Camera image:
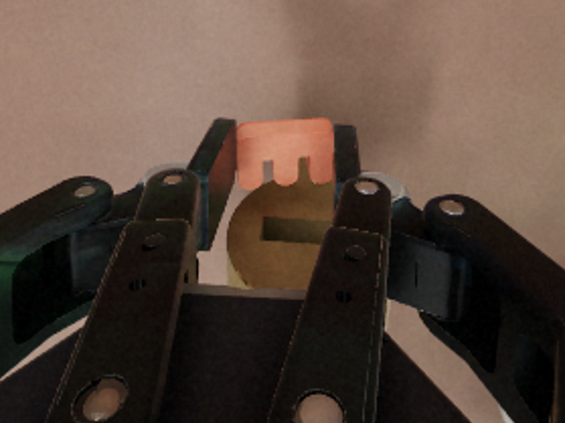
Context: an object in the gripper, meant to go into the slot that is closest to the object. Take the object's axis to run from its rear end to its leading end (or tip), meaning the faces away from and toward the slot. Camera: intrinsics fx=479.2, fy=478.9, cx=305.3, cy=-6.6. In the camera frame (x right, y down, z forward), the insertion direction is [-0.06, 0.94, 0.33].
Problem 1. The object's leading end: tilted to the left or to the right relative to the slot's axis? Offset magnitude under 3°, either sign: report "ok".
ok
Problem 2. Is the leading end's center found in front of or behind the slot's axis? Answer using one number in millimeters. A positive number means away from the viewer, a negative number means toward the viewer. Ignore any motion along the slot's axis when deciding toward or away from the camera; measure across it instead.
8.8
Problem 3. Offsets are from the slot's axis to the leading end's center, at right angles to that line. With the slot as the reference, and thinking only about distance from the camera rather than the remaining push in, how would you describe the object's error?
Further from the camera than the target
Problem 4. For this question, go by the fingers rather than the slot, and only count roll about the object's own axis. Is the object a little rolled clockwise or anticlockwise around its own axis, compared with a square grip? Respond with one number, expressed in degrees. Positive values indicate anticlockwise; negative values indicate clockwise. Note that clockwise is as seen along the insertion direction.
11.5
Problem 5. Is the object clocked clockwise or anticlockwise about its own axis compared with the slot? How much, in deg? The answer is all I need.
anticlockwise, 10.9°
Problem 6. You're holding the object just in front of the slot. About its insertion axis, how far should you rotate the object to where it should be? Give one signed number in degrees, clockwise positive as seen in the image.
+10.9°
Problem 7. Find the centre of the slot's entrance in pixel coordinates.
[312, 231]
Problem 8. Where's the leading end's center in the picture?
[284, 178]
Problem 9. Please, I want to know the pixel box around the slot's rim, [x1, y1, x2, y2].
[259, 216, 365, 247]
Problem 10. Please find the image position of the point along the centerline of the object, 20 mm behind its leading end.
[286, 128]
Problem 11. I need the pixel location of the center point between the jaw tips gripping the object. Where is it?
[287, 152]
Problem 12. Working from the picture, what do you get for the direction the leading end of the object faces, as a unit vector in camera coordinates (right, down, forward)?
[-0.05, 0.94, 0.34]
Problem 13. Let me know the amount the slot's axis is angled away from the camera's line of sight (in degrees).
44.4°
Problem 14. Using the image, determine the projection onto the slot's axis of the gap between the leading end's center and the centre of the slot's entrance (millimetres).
12.6 mm
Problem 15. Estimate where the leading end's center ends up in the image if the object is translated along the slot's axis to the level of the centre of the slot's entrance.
[283, 208]
